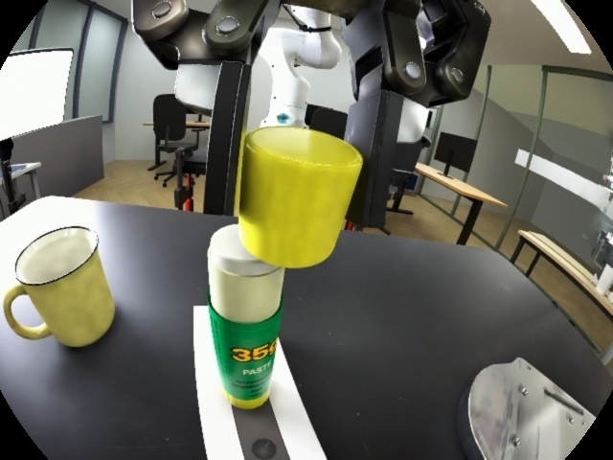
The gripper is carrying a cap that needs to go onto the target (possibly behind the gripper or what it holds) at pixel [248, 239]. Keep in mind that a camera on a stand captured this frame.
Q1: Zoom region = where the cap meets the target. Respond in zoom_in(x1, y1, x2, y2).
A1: zoom_in(130, 40, 410, 320)
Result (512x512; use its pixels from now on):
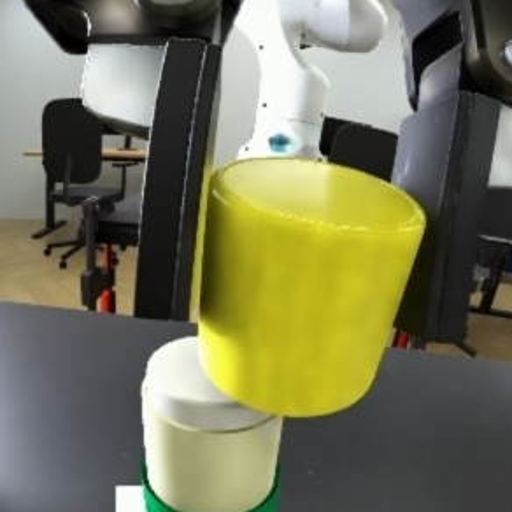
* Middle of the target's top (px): (215, 364)
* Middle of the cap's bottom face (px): (287, 350)
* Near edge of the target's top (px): (206, 404)
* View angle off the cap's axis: 51 degrees
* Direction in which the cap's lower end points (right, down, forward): [-0.20, 0.77, 0.61]
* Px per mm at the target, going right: 5.5
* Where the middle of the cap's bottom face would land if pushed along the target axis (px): (283, 379)
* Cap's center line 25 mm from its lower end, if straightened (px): (312, 203)

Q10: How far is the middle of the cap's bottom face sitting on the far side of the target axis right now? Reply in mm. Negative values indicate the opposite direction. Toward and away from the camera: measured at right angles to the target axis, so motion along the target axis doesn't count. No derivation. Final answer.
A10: -2.4

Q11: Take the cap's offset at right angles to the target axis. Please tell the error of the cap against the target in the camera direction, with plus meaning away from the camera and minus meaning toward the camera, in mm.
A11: -2.4 mm

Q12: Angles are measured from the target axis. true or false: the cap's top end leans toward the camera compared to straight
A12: true

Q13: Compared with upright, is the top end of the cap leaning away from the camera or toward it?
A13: toward
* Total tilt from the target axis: 12 degrees
